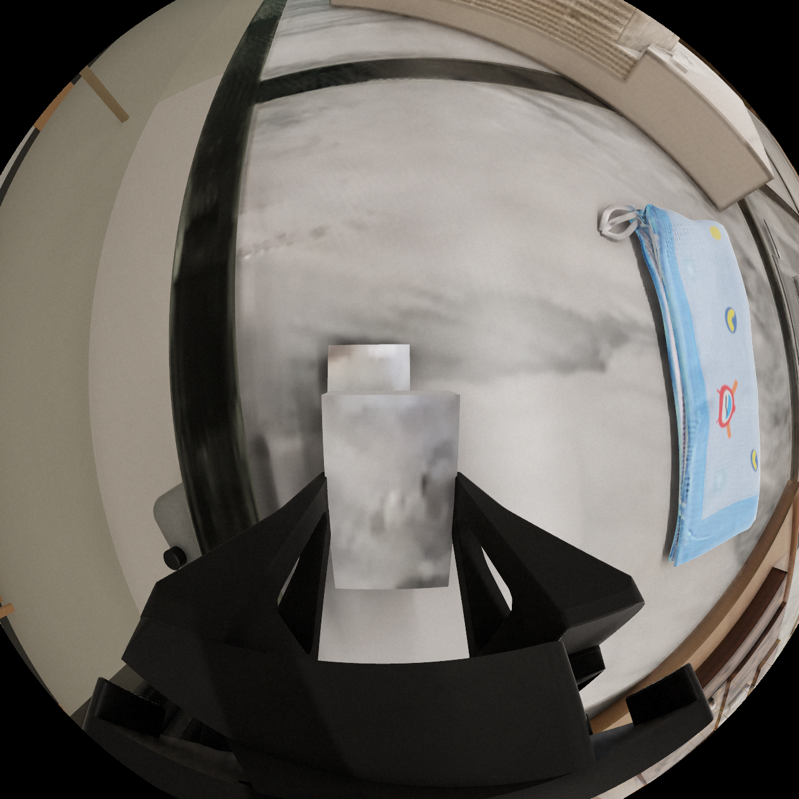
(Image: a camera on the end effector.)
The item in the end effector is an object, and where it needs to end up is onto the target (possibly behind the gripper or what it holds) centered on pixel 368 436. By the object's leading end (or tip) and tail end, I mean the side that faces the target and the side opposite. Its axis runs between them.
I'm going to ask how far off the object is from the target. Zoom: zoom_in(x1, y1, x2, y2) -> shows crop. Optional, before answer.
zoom_in(250, 250, 670, 670)
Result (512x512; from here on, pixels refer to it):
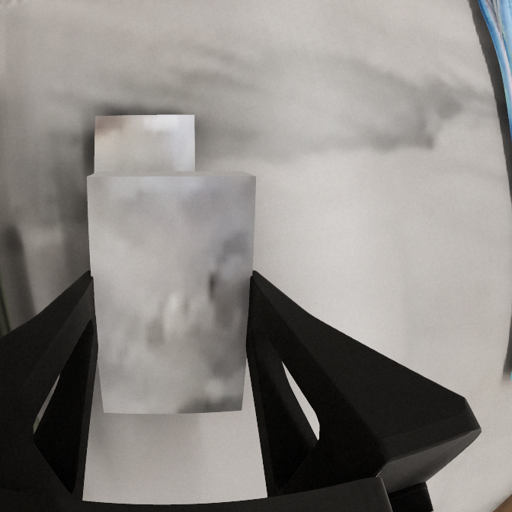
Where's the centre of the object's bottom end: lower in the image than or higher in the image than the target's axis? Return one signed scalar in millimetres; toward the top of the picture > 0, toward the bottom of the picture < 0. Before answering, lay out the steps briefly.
Leading end at (171, 289), target at (144, 227)
Gap along the axis ≈ 7.7 mm
Pushed straight on, it lands at (171, 284)
Its miss has a component of 56.8 px toward the bottom of the picture
Scale that way ≈ 2.87 px/mm
Offset = 56.8 / 2.87 = 19.8 mm
So: -19.8
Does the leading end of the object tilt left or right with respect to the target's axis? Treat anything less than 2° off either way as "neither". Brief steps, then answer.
Leading end at (171, 289)
10 mm back along its center line: (171, 301)
If it were straight, that would be at (171, 296)
The difference has a component of 0.5 px right
At about 3.32 px/mm, that's 0.5 / 3.32 = 0.2 mm
Its tail end leans asin(0.2 / 10) = 1° that way, so its leading end points left
So: neither
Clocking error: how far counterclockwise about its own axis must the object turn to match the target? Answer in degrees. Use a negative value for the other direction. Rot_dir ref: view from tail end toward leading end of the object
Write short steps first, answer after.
Across its leading end, its midline runs from (102, 288) to (239, 287)
Matched to the target, that would run from (102, 288) to (239, 287)
So it's rolled about 0°
So: 0
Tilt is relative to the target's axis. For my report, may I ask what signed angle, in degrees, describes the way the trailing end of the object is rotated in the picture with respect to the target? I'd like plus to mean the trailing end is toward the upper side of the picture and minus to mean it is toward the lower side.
-9°
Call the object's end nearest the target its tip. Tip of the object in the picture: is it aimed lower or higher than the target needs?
higher
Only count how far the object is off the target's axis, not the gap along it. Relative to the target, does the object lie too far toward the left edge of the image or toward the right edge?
It lies too far toward the right edge.
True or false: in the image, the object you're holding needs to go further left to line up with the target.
True
